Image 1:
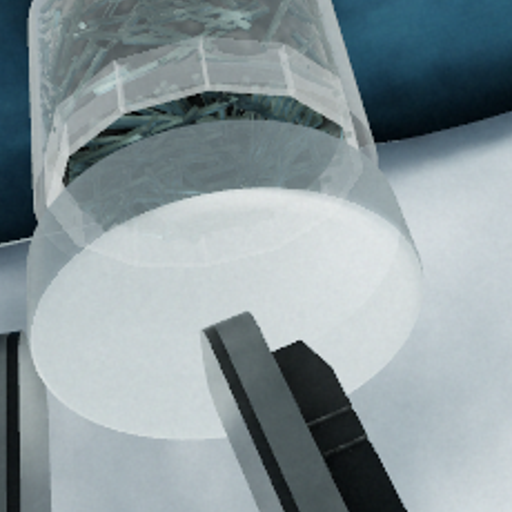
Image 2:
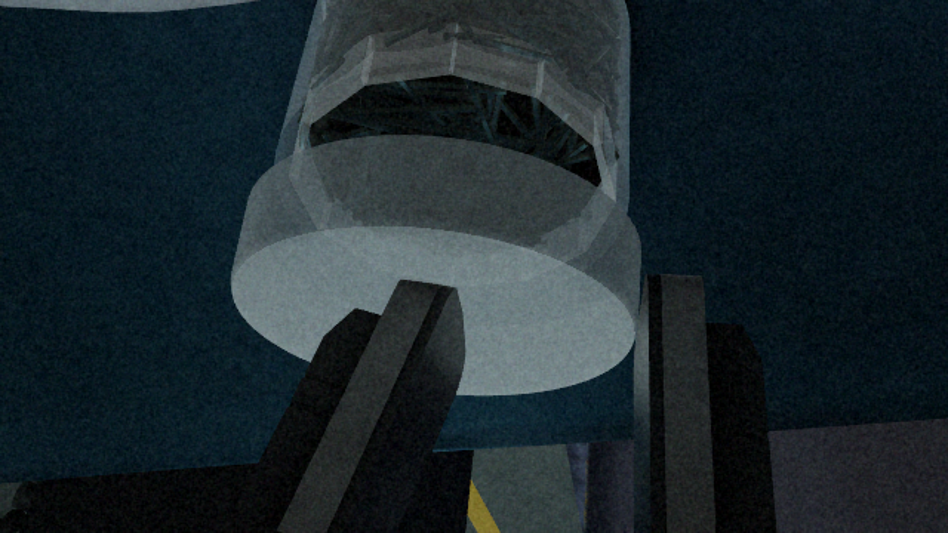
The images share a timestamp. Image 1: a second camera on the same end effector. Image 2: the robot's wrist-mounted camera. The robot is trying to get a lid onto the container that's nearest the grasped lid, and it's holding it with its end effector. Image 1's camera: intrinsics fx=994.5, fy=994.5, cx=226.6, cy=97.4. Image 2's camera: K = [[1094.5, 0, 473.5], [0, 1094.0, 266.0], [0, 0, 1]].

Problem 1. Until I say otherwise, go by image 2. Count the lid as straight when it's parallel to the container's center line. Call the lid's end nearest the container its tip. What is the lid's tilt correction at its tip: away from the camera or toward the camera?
The tip needs 11° away from the camera.

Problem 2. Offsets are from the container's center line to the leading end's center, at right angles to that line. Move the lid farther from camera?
Yes

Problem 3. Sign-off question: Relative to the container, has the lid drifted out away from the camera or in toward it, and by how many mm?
In toward the camera, 2 mm

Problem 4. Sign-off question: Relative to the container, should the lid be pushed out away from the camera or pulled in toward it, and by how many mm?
Out away from the camera, 2 mm
